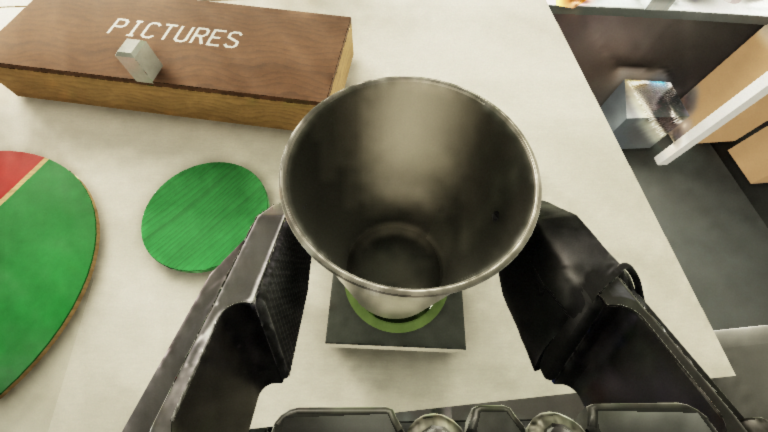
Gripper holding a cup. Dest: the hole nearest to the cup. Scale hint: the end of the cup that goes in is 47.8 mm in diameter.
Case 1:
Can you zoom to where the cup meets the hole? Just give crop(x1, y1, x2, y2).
crop(230, 142, 520, 432)
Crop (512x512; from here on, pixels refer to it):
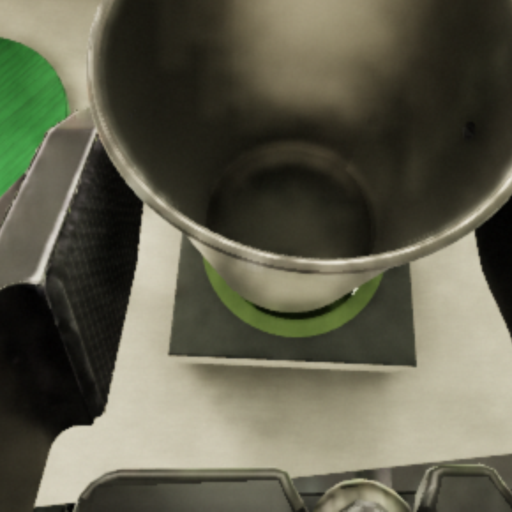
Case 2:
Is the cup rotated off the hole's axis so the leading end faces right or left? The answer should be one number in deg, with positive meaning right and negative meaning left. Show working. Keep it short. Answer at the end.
Leading end at [290, 225]
50 mm back along its center line: [302, 145]
If it were straight, that would be at [304, 148]
The difference has a component of 2.3 px left
At about 5.43 px/mm, that's 2.3 / 5.43 = 0.4 mm
Its top leans asin(0.4 / 50) = 0° that way
Answer: 0
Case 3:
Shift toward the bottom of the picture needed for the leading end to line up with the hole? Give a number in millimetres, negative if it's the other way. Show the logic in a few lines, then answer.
Leading end at [290, 225], hole at [294, 239]
Gap along the axis ≈ 32.2 mm
Pushed straight in, it lands at [284, 254]
Its miss has a component of 15.6 px toward the bottom of the picture
Scale that way ≈ 3.11 px/mm
Offset = 15.6 / 3.11 = 5.0 mm
Answer: -5.0
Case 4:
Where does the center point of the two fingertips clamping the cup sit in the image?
[300, 113]
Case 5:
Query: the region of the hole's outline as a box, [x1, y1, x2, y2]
[217, 167, 371, 319]
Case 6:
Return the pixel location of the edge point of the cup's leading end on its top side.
[289, 149]
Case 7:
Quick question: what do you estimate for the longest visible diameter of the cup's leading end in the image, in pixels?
169 px
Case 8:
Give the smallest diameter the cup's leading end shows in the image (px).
163 px
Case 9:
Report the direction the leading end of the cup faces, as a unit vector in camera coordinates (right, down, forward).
[-0.02, 0.45, 0.89]
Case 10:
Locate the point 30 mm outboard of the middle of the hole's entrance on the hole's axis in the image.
[301, 210]
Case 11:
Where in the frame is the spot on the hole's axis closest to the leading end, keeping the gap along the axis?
[301, 207]
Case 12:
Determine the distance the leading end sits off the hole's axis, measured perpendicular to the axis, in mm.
5.9 mm
